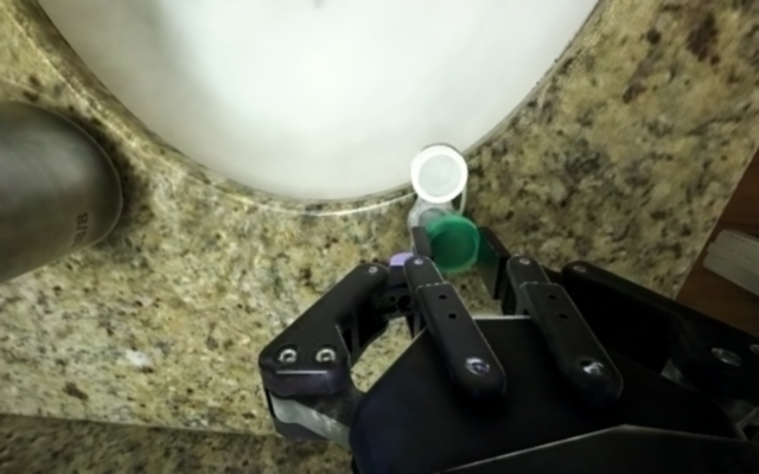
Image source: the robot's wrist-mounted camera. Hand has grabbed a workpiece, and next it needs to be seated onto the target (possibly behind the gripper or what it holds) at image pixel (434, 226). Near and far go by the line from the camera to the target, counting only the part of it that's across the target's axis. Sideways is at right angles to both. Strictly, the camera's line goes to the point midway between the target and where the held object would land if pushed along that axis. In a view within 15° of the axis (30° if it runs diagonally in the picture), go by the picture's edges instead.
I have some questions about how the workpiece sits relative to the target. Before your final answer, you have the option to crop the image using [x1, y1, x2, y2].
[390, 180, 510, 300]
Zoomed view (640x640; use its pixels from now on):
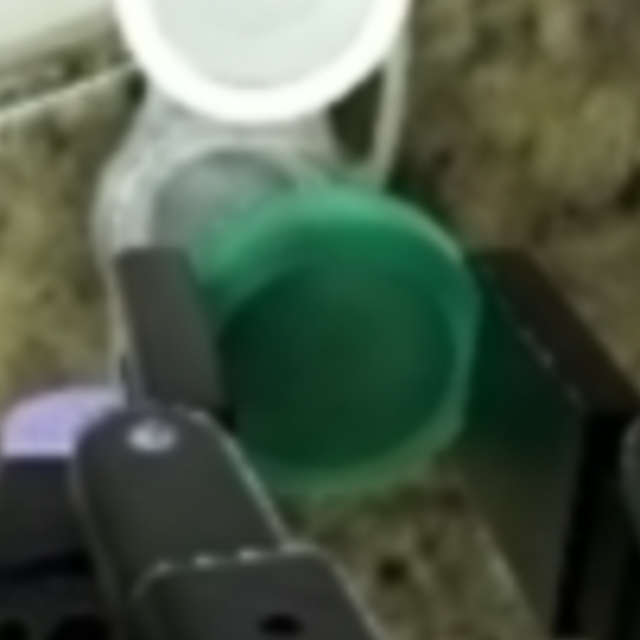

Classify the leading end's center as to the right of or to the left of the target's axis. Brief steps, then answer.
Leading end at (315,322), target at (236,248)
Gap along the axis ≈ 19.4 mm
Pushed straight on, it lands at (285,251)
Its miss has a component of 44.6 px right
Scale that way ≈ 9.1 px/mm
Offset = 44.6 / 9.1 = 4.9 mm
So: right

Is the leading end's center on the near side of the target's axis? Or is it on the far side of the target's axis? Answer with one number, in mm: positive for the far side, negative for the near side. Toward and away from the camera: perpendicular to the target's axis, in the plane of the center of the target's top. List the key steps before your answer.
Leading end at (315,322), target at (236,248)
Gap along the axis ≈ 19.4 mm
Pushed straight on, it lands at (285,251)
Its miss has a component of 20.8 px to the far side
Scale that way ≈ 8.22 px/mm
Offset = 20.8 / 8.22 = 2.5 mm
So: 2.5

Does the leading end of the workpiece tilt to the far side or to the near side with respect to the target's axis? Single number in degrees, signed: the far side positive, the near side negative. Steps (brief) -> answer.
Leading end at (315,322)
10 mm back along its center line: (333,373)
If it were straight, that would be at (333,364)
The difference has a component of 8.1 px to the far side
At about 9.29 px/mm, that's 8.1 / 9.29 = 0.9 mm
Its back end leans asin(0.9 / 10) = 5° that way, so its leading end points to the near side
So: -5
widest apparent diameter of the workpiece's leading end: 311 px
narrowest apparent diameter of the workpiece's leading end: 260 px
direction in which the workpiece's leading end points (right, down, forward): [0.02, -0.48, 0.88]
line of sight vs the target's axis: 23 deg
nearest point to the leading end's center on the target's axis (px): (261,318)
